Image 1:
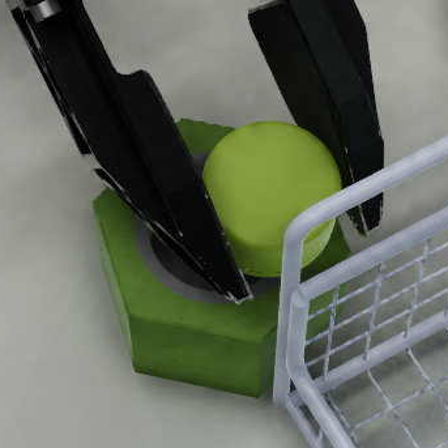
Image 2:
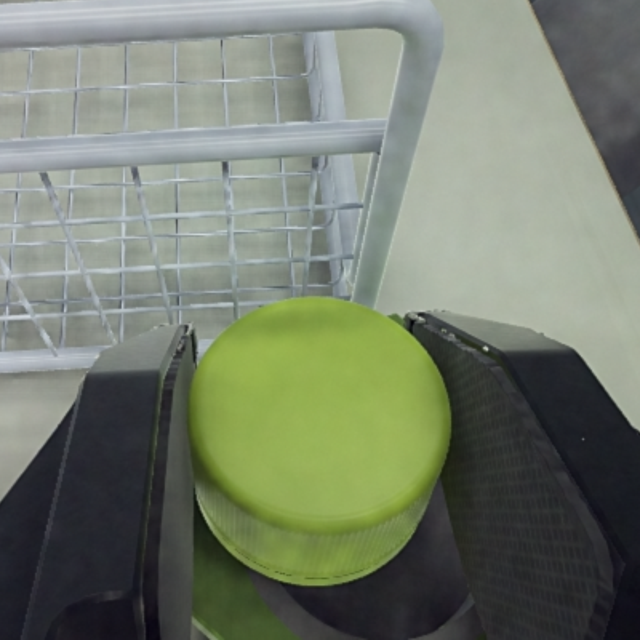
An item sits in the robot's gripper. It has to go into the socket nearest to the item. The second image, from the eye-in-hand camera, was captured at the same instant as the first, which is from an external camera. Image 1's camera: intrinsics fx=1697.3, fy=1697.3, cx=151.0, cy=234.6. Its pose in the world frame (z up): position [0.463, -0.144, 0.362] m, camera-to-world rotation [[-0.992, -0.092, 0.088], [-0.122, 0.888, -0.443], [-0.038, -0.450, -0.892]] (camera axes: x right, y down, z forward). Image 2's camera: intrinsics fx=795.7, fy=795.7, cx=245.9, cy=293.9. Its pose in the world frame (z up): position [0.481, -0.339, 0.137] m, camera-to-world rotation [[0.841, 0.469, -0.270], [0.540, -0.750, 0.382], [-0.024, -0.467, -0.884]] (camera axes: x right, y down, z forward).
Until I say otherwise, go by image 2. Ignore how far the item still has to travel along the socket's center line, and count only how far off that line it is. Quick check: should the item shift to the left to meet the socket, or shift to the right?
It should shift to the right.
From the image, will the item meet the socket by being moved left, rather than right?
No
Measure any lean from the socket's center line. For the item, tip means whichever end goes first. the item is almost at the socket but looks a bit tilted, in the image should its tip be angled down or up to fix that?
its tip should be angled up.
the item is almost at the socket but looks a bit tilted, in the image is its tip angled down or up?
its tip is angled down.
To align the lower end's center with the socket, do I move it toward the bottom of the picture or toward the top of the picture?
down
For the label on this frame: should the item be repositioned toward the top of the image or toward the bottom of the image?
Bottom
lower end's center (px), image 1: (265, 213)
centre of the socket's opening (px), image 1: (220, 225)
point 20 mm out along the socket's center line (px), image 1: (220, 181)
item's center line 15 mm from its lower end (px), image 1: (271, 188)
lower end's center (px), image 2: (310, 467)
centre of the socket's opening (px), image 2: (378, 508)
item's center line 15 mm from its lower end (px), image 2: (317, 413)
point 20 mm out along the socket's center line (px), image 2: (401, 465)
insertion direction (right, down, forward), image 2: [0.02, 0.47, 0.88]
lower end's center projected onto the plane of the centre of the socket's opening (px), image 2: (308, 478)
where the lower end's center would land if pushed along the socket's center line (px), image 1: (265, 223)
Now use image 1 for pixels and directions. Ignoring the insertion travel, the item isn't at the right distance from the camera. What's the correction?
Bring it closer to the camera.
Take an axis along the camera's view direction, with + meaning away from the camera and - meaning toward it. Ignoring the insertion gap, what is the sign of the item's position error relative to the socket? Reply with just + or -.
+
